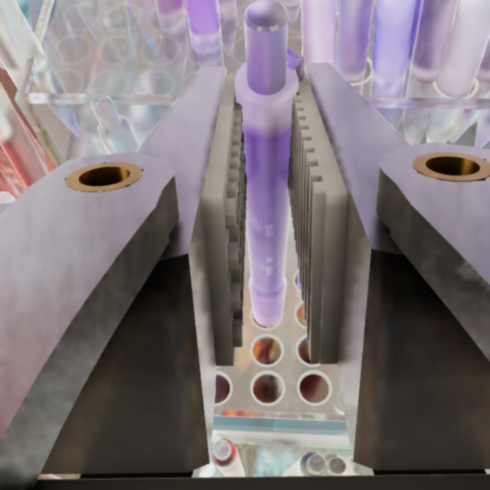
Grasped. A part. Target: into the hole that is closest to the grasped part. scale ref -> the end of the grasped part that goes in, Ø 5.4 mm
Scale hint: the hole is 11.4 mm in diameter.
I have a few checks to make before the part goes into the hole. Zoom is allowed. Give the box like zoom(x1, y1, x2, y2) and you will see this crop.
zoom(200, 300, 300, 400)
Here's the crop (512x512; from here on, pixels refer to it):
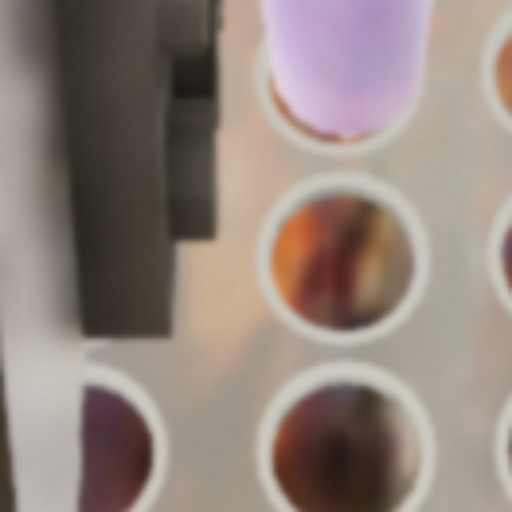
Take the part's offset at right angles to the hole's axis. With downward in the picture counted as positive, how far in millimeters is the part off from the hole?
-4.0 mm
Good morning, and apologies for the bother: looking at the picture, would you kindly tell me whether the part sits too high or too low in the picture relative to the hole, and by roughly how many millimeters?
Too high, by 4.0 mm
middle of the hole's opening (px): [342, 257]
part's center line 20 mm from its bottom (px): [347, 42]
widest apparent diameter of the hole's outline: 147 px
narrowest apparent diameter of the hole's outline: 144 px
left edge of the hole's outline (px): [269, 257]
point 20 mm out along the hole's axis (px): [342, 189]
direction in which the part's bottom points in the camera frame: [0.04, 0.42, 0.91]
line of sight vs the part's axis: 16°
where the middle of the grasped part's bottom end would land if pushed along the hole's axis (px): [348, 206]
